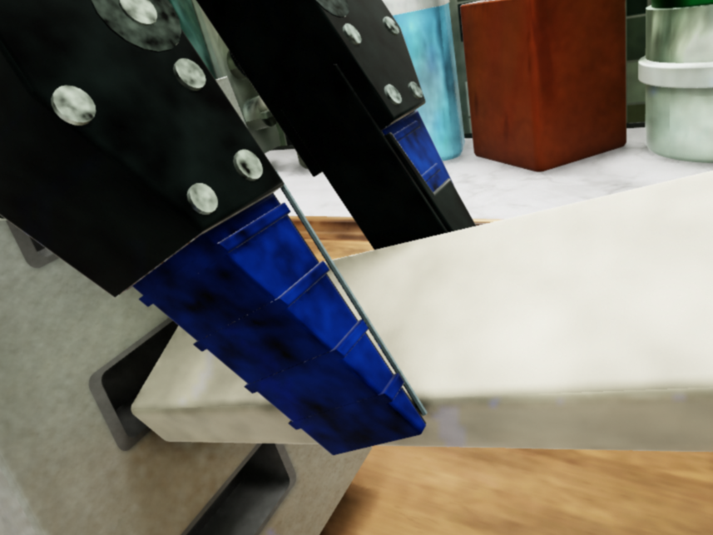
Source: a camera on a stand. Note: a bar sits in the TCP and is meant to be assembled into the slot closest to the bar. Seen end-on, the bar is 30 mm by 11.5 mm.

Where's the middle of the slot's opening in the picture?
(173, 360)

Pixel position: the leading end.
(182, 361)

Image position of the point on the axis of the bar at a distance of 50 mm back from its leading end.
(391, 336)

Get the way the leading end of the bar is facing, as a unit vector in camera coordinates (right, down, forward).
[-0.74, 0.23, 0.63]

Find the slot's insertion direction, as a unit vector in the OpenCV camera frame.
[-0.77, 0.17, 0.61]

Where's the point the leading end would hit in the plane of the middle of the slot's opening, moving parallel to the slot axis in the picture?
(173, 361)

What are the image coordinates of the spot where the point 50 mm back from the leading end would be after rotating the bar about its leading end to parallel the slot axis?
(401, 355)

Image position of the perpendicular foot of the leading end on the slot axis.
(182, 360)

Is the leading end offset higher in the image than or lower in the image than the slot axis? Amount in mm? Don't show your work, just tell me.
lower, 0.3 mm

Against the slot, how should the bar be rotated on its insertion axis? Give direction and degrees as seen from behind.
Clockwise 21°

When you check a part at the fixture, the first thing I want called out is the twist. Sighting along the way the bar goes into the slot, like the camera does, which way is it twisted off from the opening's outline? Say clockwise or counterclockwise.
counterclockwise

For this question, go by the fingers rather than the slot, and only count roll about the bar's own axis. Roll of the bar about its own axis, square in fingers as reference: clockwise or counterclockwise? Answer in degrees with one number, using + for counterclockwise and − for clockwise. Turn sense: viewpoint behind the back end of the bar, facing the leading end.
22

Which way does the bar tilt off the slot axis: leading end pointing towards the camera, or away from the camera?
away

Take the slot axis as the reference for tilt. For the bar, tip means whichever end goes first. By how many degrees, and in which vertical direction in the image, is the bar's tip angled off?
3° down

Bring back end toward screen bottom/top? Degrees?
Toward screen bottom, 3°

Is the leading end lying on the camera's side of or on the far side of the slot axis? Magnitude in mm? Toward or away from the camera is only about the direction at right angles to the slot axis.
0.0 mm

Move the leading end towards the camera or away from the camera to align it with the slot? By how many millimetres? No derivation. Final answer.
0.0 mm

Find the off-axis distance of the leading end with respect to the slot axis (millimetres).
0.3 mm

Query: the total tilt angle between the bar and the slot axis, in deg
4°
